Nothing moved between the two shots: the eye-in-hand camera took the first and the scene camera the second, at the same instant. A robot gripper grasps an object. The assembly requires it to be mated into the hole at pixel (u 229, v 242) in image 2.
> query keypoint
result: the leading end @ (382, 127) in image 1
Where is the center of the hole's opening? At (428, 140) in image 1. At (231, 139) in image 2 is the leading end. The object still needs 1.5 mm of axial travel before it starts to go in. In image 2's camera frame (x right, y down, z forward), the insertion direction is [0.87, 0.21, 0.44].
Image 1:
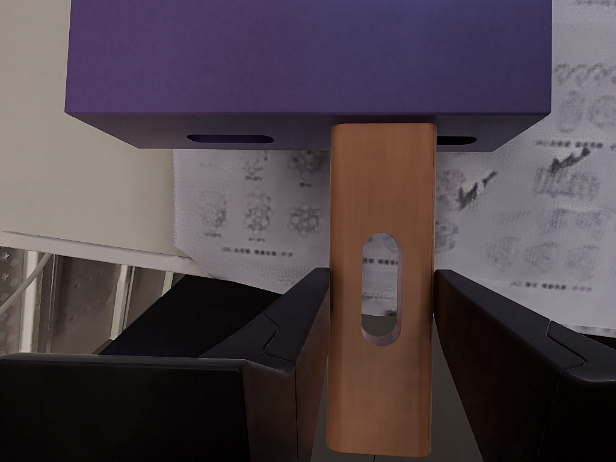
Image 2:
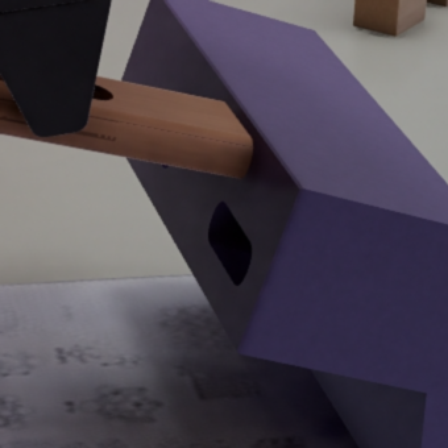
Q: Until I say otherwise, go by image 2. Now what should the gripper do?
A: Swing the object's rear end 3 deg toward the top of the picture, pivoting on its leading end. Move the object 22 mm toward the bottom of the picture and 10 mm to the near side. Then guide it straight in.
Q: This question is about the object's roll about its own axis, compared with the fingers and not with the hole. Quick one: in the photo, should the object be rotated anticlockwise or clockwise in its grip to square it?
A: It should be rotated clockwise in its grip.
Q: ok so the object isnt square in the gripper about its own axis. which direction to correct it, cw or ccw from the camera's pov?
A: cw
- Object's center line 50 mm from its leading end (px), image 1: (379, 306)
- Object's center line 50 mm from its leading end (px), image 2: (13, 97)
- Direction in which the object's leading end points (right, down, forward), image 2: [0.89, 0.16, 0.44]
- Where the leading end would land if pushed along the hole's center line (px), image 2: (238, 141)
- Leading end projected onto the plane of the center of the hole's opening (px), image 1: (382, 122)
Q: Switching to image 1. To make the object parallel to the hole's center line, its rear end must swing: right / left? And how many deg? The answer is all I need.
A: 0 deg
